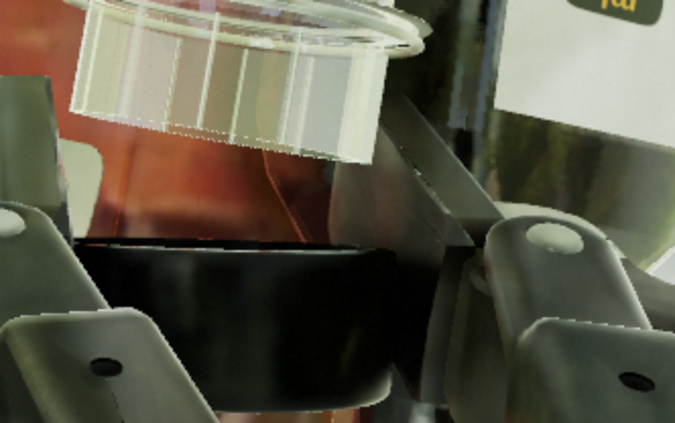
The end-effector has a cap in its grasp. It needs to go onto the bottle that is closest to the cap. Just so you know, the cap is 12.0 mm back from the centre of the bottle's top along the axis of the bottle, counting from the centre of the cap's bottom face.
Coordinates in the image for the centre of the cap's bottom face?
[211, 242]

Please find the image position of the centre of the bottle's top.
[215, 136]

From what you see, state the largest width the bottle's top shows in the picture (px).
302 px

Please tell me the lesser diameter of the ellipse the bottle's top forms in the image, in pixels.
11 px

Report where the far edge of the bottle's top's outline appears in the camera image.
[215, 141]

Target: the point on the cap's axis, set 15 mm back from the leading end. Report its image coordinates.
[209, 377]

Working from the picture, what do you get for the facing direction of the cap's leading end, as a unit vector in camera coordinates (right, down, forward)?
[0.03, -0.99, 0.12]

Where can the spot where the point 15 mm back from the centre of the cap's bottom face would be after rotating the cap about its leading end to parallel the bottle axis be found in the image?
[189, 374]

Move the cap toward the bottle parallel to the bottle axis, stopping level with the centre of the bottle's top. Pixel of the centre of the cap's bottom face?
[229, 139]

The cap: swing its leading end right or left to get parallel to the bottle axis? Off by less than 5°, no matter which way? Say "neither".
Right

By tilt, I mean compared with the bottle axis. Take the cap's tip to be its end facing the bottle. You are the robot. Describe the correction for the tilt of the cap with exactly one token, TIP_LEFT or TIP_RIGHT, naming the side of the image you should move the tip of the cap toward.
TIP_RIGHT

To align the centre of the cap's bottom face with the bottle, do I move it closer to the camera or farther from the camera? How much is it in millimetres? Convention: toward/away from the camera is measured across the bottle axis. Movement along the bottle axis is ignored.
Can't tell exactly from this view: probably between 18 mm closer and 12 mm farther. I'd look again from closer, or from another side.

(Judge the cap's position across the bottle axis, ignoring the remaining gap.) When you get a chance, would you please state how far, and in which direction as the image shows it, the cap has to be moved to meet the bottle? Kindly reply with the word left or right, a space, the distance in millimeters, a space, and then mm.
left 2 mm

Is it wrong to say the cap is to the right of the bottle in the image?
No
